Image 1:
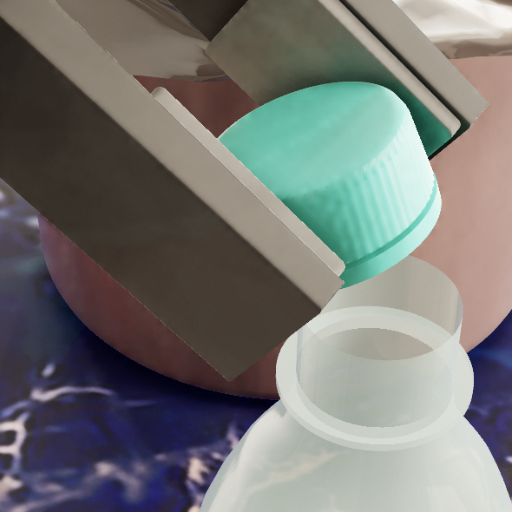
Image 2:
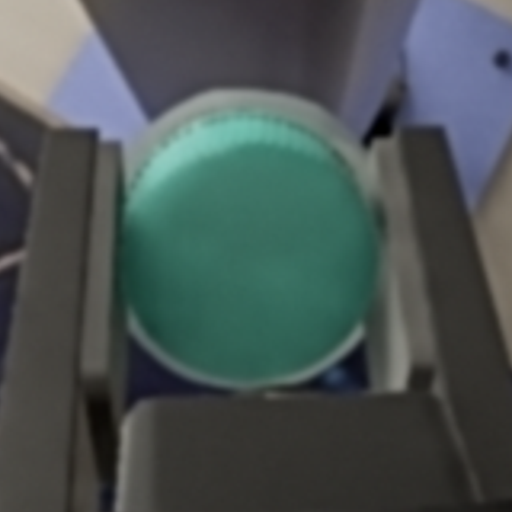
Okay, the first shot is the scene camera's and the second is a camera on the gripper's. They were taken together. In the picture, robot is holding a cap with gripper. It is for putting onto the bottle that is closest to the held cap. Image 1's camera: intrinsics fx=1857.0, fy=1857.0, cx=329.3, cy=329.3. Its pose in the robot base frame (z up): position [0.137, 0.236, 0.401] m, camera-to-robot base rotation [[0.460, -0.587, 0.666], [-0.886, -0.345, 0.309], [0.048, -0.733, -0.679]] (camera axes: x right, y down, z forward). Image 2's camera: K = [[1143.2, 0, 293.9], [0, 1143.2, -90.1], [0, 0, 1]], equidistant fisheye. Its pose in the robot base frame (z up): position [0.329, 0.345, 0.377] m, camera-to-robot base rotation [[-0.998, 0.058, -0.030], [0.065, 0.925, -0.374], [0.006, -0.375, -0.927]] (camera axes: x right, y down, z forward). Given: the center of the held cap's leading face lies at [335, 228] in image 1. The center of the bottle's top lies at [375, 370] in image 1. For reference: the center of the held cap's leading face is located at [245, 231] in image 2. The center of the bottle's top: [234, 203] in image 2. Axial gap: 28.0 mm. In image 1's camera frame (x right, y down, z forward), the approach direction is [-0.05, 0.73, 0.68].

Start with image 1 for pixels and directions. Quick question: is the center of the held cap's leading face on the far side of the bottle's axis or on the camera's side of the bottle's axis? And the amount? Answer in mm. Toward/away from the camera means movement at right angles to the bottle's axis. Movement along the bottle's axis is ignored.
1 mm to the far side
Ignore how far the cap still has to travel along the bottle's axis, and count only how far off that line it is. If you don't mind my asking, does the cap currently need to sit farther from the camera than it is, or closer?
closer
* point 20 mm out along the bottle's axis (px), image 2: [228, 186]
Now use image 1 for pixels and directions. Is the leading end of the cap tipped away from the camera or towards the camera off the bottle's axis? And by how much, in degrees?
6° towards
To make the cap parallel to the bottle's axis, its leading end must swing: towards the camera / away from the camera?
away
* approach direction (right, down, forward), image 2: [-0.01, 0.38, 0.93]
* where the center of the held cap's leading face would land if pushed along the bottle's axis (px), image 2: [251, 249]
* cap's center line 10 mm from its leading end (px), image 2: [248, 252]
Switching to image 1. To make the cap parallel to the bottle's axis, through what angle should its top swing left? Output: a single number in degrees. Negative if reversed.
-21
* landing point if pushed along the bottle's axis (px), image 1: [327, 362]
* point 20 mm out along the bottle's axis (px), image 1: [383, 277]
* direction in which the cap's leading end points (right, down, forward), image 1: [0.31, 0.77, 0.55]
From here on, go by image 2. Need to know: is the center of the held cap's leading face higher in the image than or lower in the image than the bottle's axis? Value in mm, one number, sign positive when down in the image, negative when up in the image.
7
